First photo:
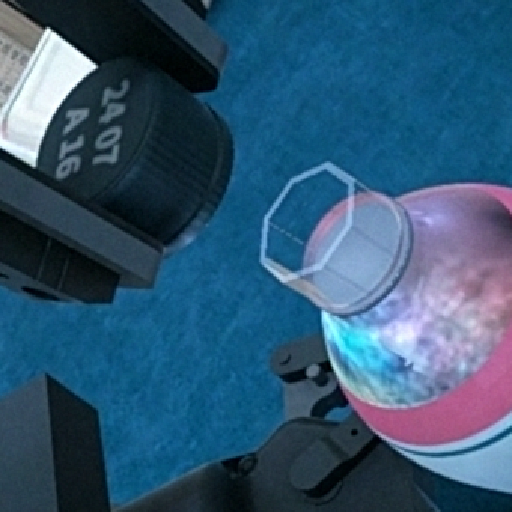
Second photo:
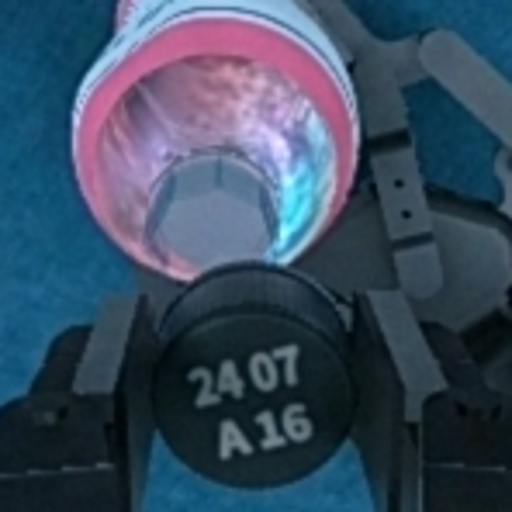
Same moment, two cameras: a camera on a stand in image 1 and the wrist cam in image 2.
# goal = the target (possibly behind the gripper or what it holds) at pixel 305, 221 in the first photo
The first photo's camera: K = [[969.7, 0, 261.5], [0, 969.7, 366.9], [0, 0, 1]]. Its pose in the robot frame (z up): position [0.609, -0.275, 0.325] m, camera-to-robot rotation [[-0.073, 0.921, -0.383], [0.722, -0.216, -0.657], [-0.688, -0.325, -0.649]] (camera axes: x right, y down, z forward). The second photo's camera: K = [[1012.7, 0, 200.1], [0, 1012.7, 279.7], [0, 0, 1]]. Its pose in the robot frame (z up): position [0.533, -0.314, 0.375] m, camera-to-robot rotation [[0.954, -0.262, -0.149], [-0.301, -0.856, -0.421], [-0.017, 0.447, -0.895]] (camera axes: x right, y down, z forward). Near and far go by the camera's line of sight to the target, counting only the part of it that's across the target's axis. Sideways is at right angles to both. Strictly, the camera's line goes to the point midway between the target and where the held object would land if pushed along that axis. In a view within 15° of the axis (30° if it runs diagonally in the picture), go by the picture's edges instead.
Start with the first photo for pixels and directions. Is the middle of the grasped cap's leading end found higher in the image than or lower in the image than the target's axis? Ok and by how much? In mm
7.7 mm lower
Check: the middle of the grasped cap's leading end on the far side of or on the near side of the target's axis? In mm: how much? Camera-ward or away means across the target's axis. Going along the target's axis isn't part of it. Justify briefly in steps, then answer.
The first photo: leading end at [167, 185], target at [305, 221]
The second photo: leading end at [251, 350], target at [212, 247]
Let g be the gap along the axis, d the offset away from the first photo's camera, and s the offset downward in the first photo
s ≈ 7.7 mm
In the first photo it looks 24.3 mm out along the axis: 0.78 g + 0.62 d - 0.02 s = 24.3
In the second photo it looks 16.4 mm out along the axis: 0.42 g + 0.84 d + 0.34 s = 16.4
Solving: g = 30.4 mm, d = 1.2 mm
So: 1.2 mm to the far side
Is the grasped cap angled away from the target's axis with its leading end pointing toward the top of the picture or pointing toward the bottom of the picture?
down
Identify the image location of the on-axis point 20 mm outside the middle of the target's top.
[233, 175]
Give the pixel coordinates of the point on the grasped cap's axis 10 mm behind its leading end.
[128, 158]
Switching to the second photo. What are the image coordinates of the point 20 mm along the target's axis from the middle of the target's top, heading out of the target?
[211, 297]
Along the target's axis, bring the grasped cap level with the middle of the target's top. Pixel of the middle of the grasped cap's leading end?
[247, 269]
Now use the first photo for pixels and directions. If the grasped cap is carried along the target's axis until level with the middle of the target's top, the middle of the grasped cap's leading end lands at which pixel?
[281, 252]
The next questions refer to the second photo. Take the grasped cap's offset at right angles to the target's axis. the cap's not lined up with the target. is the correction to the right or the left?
to the left
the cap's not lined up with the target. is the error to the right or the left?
to the right
